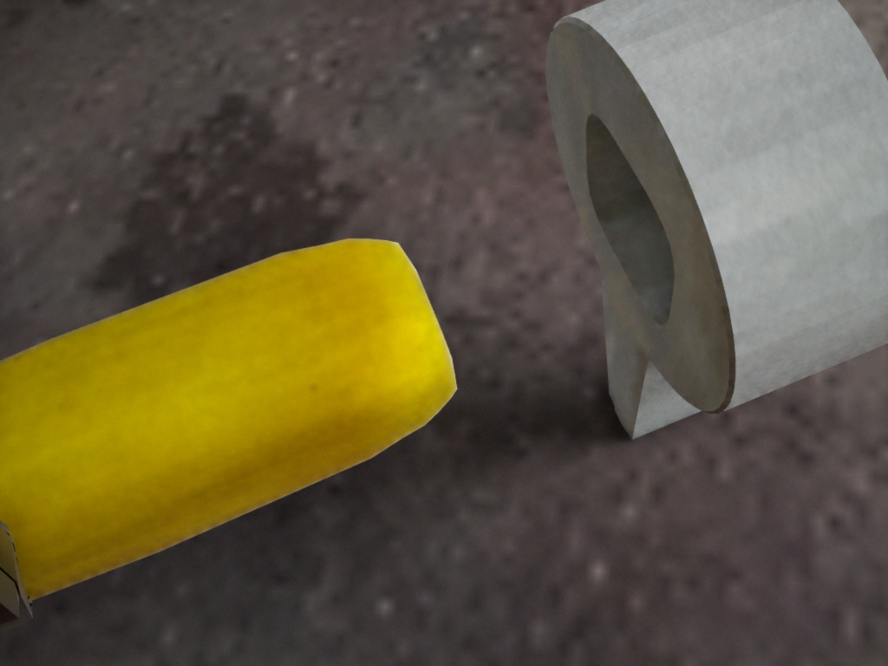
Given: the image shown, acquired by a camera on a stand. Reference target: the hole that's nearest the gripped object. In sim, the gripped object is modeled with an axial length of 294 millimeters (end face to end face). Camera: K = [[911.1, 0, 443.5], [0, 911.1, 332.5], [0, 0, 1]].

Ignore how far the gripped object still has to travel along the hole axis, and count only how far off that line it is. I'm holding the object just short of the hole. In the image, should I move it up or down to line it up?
up

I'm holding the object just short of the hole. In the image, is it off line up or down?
down

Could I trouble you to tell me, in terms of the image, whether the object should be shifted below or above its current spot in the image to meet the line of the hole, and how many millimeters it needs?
Above, 1.8 mm

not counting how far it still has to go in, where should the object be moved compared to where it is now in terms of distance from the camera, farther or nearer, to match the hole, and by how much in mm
farther, 4.3 mm
